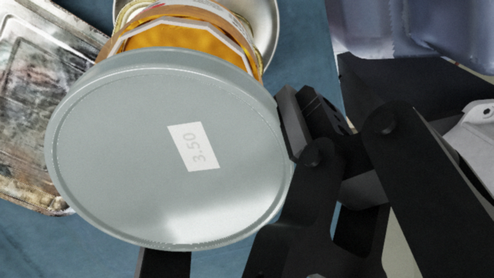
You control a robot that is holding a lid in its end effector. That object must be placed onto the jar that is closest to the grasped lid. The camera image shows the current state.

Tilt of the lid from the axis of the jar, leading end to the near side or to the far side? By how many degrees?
Near side, 5.9°
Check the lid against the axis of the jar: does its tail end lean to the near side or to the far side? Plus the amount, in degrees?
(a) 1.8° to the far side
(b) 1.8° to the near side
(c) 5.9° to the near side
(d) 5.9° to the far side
d
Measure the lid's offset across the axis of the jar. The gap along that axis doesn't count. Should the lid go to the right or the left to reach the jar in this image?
The left
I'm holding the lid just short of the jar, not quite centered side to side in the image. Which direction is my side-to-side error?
Rightward.
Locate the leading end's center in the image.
(178, 155)
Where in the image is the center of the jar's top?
(179, 103)
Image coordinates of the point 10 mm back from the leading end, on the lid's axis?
(174, 173)
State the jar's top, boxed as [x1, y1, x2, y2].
[97, 21, 258, 167]
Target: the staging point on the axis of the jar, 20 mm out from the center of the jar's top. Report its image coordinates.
(174, 122)
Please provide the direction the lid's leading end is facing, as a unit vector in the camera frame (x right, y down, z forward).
[-0.02, -0.59, 0.81]
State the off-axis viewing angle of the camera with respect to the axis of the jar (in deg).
25.4°
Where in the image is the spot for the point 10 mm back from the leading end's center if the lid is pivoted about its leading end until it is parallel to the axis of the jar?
(175, 171)
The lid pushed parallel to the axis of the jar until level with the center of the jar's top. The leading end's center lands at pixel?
(188, 106)
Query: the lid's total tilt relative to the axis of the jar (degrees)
5.9°
